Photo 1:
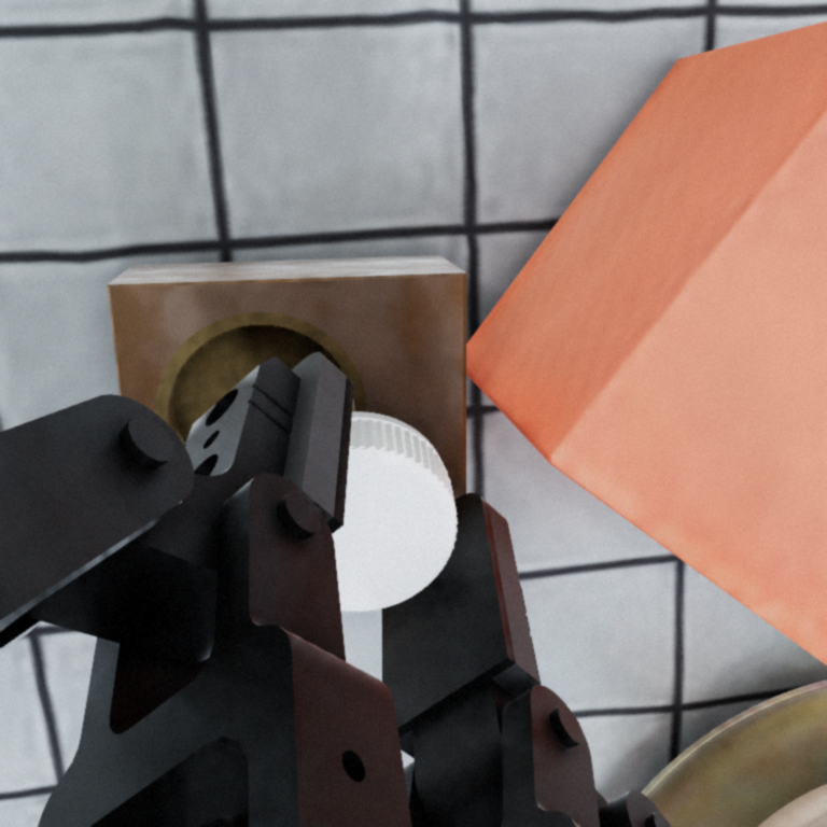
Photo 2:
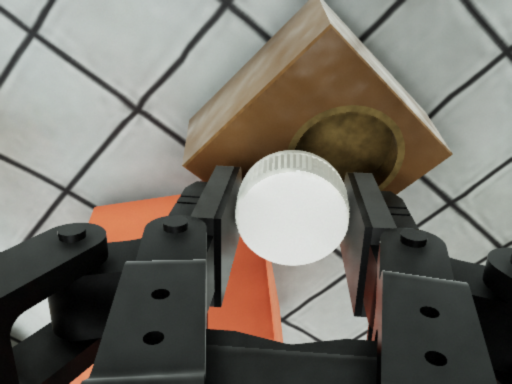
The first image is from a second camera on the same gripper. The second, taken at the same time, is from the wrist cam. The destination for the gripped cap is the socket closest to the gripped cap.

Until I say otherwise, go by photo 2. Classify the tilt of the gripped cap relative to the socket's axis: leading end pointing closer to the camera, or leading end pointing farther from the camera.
farther

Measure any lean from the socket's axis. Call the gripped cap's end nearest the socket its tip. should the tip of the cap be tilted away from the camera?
no

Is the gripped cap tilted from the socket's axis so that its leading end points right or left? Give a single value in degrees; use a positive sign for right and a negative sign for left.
3
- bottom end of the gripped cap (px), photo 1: [356, 492]
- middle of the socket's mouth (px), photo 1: [263, 415]
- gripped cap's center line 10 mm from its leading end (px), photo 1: [358, 529]
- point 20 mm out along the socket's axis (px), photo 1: [260, 454]
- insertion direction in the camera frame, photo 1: [-0.14, -0.28, 0.95]
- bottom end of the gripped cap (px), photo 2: [292, 198]
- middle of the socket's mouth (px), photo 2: [345, 159]
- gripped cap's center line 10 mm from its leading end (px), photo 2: [292, 216]
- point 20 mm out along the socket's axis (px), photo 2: [358, 201]
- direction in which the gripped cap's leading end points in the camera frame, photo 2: [0.07, -0.46, 0.88]
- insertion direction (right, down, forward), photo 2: [-0.03, -0.60, 0.80]
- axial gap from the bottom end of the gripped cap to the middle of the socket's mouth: 13.8 mm
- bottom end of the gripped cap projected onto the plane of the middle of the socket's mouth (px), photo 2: [288, 170]
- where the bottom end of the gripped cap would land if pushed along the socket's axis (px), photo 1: [349, 464]

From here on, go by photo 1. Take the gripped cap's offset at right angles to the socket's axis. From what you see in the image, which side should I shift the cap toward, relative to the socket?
The left
